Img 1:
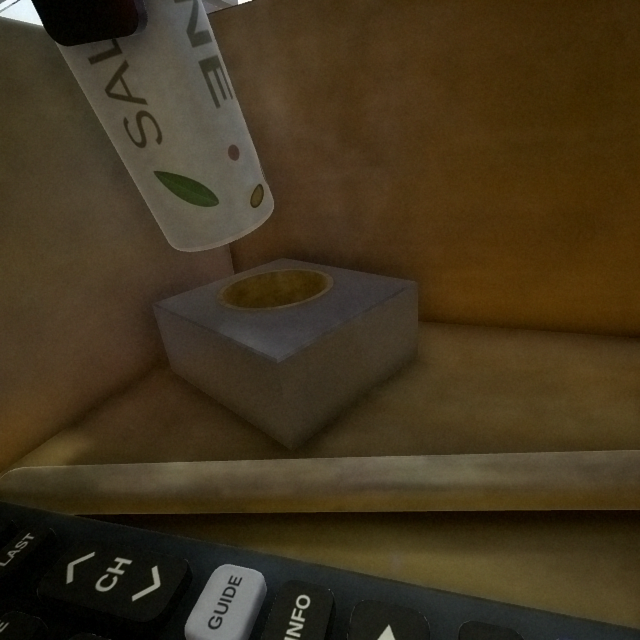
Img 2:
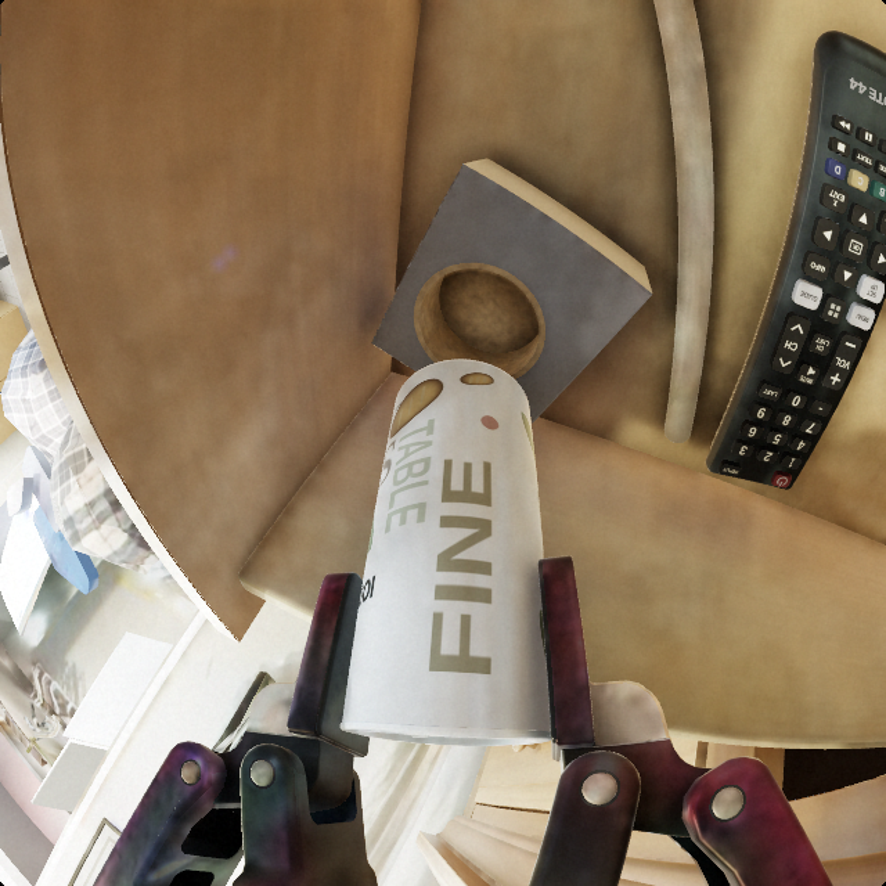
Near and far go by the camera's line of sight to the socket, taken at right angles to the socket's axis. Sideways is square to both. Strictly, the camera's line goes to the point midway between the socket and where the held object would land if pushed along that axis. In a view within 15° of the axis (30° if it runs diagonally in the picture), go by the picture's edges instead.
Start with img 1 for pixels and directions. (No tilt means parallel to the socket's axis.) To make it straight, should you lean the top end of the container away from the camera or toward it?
away
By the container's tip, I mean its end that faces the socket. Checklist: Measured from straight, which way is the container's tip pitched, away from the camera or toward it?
The tip is pitched 11° away from the camera.
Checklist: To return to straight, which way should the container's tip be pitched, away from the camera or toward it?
The tip should be pitched 11° toward the camera.
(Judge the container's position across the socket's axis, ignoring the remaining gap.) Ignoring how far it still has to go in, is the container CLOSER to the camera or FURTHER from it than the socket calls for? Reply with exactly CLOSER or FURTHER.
FURTHER
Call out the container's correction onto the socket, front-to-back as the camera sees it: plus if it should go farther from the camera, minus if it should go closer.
-5.0 mm
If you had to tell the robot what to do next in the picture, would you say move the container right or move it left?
I'd say move it right.
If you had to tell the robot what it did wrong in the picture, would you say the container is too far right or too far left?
I'd say it's too far left.
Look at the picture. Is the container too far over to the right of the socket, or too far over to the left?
left
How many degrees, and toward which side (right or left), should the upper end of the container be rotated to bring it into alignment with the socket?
12° to the right
